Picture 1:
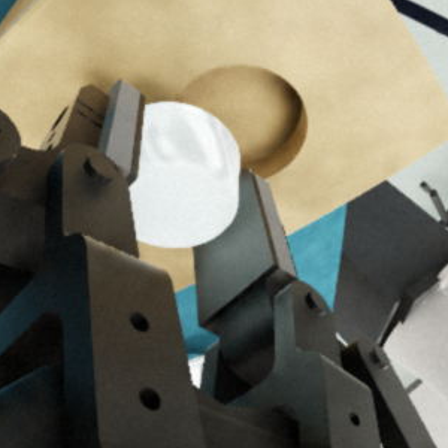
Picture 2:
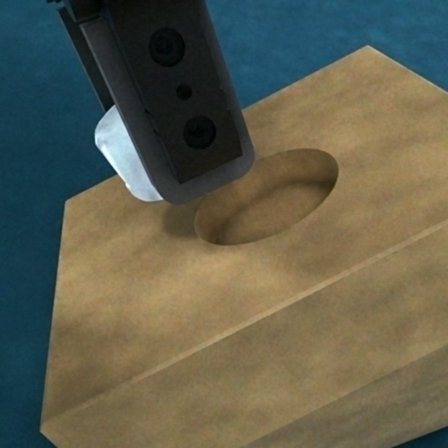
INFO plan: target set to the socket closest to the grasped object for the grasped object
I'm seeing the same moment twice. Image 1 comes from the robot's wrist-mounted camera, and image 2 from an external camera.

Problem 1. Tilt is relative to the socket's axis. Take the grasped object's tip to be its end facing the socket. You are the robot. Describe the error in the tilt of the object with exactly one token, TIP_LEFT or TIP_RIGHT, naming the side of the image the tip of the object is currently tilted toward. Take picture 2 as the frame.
TIP_RIGHT
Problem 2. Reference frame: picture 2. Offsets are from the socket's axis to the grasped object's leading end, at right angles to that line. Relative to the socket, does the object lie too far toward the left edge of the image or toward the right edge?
It lies too far toward the left edge.
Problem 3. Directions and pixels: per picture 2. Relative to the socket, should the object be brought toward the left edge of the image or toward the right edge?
It should be brought toward the right edge.
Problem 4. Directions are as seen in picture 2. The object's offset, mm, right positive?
-11.8 mm
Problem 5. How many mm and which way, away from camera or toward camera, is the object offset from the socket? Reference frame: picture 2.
10.6 mm away from the camera.
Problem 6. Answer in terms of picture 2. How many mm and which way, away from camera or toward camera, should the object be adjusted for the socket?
10.6 mm toward the camera.
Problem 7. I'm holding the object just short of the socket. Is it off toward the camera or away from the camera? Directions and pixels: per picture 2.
It's off away from the camera.
